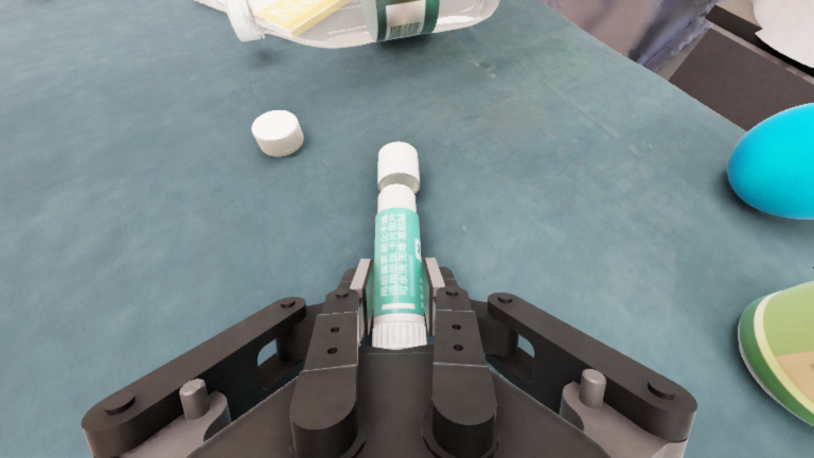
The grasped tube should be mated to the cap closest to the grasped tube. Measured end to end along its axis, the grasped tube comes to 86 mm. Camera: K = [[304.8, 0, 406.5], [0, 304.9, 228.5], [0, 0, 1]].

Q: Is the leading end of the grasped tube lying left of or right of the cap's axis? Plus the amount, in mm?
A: Left, 1.5 mm

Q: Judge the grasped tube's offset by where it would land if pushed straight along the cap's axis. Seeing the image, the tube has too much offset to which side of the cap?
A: The left

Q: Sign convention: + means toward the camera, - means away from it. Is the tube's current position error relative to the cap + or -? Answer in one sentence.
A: The error is +.

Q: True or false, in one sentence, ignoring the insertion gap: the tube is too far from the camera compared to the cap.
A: False, it is not too far from the camera.

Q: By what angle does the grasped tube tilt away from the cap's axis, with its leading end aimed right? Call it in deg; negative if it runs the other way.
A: 1

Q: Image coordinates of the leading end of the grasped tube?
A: (396, 193)

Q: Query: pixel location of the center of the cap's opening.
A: (399, 186)

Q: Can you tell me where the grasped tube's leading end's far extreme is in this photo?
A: (397, 202)

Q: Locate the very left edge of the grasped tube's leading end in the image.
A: (380, 193)

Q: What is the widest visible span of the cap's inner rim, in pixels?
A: 36 px

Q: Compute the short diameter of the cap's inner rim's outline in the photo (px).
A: 23 px

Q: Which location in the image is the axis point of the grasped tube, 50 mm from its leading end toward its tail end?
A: (398, 275)

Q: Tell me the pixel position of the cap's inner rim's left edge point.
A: (380, 187)

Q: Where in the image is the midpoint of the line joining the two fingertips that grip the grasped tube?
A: (398, 281)

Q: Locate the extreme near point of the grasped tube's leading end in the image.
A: (396, 183)

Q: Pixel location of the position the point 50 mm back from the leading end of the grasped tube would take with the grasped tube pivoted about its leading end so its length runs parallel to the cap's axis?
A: (399, 273)

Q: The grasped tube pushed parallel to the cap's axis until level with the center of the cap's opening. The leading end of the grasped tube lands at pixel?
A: (396, 184)

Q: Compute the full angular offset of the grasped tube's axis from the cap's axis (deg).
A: 2 degrees
